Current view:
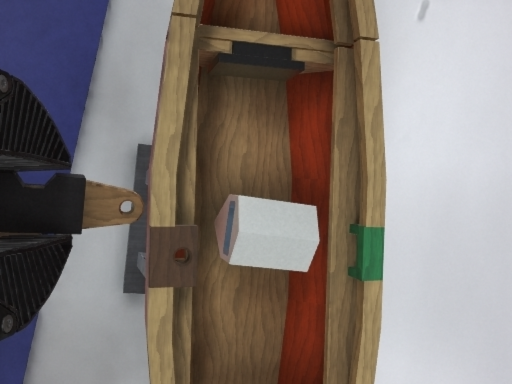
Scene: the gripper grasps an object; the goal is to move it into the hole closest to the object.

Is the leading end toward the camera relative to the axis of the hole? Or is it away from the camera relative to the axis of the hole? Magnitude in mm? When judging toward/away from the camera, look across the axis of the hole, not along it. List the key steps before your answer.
Leading end at (143, 207), hole at (229, 227)
Gap along the axis ≈ 34.8 mm
Pushed straight in, it lands at (223, 217)
Its miss has a component of 6.4 px away from the camera
Scale that way ≈ 0.56 px/mm
Offset = 6.4 / 0.56 = 11.4 mm
=> 11.4 mm away
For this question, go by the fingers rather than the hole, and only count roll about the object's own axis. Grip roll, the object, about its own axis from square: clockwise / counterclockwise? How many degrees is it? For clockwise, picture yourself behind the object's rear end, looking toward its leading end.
12 degrees clockwise
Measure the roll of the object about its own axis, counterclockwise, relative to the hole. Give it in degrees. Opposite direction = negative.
-9
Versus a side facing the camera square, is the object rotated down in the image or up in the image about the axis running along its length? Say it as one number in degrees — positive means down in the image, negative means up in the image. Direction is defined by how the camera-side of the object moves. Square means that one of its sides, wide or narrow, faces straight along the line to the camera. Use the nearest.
12
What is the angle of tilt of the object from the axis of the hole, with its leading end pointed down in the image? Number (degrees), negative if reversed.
-4
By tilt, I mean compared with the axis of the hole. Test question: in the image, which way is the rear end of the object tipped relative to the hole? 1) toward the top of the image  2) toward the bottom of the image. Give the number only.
2
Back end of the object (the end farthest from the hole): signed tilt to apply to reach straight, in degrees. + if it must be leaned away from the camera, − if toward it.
7°
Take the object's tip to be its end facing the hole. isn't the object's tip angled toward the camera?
no
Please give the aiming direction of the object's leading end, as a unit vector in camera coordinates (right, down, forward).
[0.91, 0.06, 0.40]
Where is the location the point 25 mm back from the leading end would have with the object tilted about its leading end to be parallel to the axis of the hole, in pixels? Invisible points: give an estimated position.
(79, 199)
